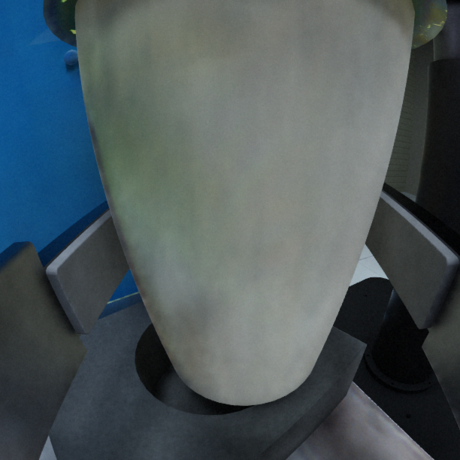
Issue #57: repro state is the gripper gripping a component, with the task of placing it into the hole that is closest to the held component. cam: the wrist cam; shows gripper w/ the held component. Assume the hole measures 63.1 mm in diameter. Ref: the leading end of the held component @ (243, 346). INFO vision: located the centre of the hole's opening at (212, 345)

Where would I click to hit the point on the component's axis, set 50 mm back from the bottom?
(242, 220)

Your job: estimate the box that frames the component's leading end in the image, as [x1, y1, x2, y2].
[173, 304, 314, 407]

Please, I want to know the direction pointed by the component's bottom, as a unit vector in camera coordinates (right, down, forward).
[-0.01, 0.89, 0.46]

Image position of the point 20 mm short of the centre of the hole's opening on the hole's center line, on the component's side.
(208, 306)

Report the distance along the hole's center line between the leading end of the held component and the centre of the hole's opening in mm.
3 mm

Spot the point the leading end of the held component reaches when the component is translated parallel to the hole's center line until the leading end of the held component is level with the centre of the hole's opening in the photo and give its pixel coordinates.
(243, 352)

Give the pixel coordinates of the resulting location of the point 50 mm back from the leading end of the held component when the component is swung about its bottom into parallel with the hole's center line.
(242, 219)

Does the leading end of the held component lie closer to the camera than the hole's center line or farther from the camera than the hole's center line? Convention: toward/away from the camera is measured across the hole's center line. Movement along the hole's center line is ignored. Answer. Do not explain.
Closer

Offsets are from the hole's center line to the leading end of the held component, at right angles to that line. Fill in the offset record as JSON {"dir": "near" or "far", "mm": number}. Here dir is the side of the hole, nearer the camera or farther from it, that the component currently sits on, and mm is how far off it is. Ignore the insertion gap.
{"dir": "near", "mm": 4}
